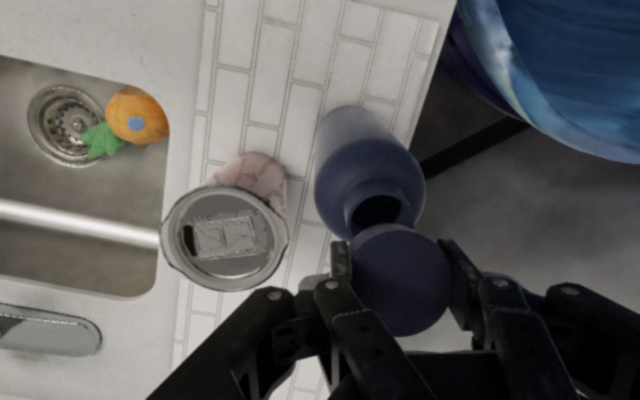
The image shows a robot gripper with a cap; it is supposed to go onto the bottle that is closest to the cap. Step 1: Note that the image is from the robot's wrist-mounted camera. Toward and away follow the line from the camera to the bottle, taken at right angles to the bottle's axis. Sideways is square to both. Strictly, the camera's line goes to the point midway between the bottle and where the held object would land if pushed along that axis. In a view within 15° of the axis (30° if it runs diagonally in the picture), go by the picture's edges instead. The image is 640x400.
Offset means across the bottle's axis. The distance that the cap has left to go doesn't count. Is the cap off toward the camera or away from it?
away
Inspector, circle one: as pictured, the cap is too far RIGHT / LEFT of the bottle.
Left
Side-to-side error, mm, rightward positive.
-4 mm
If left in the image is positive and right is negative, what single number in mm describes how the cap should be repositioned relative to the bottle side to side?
-4 mm
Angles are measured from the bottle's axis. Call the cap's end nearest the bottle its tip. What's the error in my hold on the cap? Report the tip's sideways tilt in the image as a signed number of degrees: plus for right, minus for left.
-6°
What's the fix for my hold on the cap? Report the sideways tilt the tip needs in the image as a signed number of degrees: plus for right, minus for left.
6°
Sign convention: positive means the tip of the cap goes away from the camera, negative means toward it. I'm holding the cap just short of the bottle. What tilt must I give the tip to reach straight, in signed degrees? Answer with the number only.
-17
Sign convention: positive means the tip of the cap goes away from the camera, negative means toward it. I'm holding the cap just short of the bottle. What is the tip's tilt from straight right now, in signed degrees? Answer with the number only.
17
